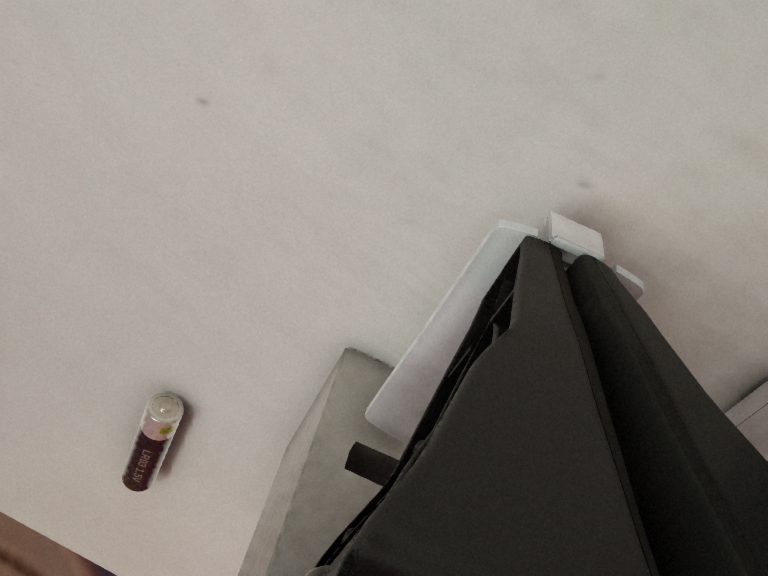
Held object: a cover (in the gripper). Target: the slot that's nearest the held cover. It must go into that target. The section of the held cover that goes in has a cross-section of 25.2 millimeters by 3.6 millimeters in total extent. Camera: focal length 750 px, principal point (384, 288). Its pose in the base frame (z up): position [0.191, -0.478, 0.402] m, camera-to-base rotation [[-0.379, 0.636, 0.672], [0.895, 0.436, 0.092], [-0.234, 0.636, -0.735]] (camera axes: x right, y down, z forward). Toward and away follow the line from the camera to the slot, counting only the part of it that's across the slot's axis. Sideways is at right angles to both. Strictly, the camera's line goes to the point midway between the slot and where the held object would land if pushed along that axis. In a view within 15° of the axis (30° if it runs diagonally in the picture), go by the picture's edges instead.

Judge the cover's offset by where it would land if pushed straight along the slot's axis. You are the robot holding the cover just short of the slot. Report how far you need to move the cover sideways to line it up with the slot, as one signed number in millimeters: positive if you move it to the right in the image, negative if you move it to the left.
+4.3 mm

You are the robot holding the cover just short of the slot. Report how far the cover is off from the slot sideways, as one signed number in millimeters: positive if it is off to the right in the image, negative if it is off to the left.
-4.3 mm

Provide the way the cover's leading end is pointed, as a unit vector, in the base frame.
[1.00, 0.01, -0.05]

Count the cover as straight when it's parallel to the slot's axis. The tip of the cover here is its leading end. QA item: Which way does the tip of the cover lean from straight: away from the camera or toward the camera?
The tip leans 3° away from the camera.

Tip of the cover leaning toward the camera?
No

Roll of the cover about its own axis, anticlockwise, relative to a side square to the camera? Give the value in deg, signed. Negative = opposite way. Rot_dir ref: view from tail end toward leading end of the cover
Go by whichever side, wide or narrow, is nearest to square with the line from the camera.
+24

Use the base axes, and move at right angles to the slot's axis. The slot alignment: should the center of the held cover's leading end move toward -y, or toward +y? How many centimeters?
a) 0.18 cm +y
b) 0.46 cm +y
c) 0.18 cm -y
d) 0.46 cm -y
b

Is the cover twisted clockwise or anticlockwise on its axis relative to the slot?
Anticlockwise

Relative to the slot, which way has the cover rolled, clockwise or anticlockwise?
Anticlockwise

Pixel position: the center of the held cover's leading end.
(415, 442)

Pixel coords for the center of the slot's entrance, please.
(409, 481)

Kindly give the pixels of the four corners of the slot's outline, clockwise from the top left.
(352, 439), (471, 491), (466, 523), (343, 469)

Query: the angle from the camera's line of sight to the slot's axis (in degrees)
37 degrees

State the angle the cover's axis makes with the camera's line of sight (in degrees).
37 degrees

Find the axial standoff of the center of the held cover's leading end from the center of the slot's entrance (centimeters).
1.35 cm

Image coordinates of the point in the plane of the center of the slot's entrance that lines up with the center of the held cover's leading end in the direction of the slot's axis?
(390, 472)
